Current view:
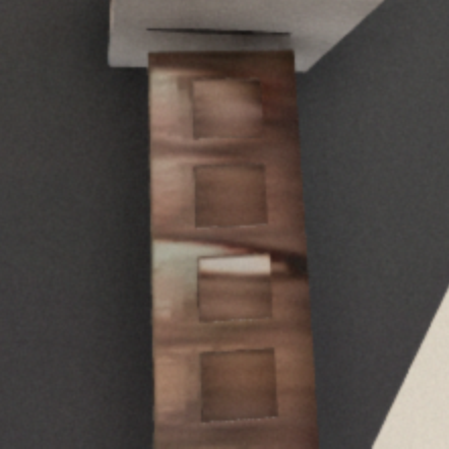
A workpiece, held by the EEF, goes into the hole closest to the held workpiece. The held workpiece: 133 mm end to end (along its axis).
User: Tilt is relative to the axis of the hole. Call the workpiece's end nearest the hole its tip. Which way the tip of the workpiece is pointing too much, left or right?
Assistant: It points too much to the left.
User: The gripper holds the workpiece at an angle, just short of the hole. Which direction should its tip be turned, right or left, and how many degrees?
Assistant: Right, 3 degrees
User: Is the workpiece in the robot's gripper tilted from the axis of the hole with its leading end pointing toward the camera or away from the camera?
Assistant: away
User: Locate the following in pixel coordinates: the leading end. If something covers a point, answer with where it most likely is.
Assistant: x=221, y=51
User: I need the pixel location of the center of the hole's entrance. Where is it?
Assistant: x=221, y=32
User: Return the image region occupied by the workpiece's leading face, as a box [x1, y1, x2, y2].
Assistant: [147, 49, 294, 53]
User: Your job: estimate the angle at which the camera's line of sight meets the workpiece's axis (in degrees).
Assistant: 77 deg
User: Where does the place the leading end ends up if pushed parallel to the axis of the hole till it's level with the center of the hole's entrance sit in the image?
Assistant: x=221, y=31
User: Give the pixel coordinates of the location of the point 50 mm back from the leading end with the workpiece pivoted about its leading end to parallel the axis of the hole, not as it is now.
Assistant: x=217, y=330
